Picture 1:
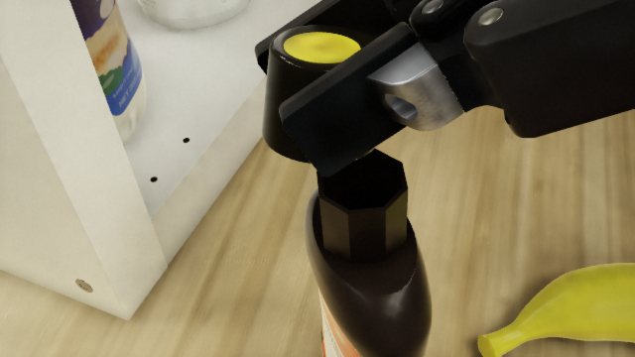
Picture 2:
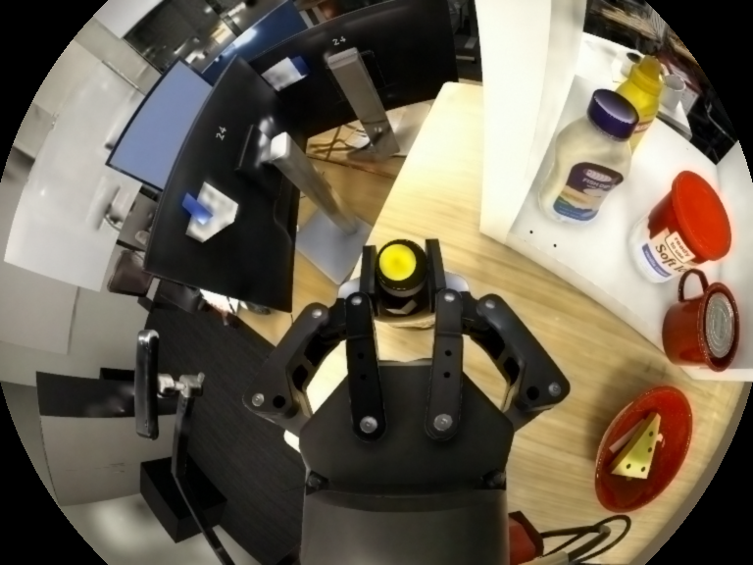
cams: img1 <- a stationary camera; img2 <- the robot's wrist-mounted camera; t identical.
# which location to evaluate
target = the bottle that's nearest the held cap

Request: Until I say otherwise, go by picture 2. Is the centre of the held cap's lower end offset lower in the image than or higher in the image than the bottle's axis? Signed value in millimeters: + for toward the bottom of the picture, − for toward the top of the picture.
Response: -9

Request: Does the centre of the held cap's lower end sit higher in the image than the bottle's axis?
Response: yes

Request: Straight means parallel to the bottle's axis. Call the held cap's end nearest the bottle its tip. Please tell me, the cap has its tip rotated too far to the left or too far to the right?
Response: Too far to the left.

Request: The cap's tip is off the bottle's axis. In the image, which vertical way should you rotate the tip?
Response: Down

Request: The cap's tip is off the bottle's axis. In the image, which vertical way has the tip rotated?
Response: Up
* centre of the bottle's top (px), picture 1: [361, 179]
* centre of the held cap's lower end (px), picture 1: [320, 133]
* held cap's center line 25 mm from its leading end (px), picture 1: [325, 48]
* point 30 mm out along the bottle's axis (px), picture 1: [358, 96]
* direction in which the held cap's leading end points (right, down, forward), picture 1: [-0.05, 0.83, 0.55]
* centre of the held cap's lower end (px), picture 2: [402, 271]
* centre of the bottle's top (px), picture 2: [394, 291]
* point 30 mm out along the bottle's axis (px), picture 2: [381, 279]
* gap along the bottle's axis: 12 mm
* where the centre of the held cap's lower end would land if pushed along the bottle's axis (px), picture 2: [406, 276]
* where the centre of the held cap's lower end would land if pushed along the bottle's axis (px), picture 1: [323, 165]
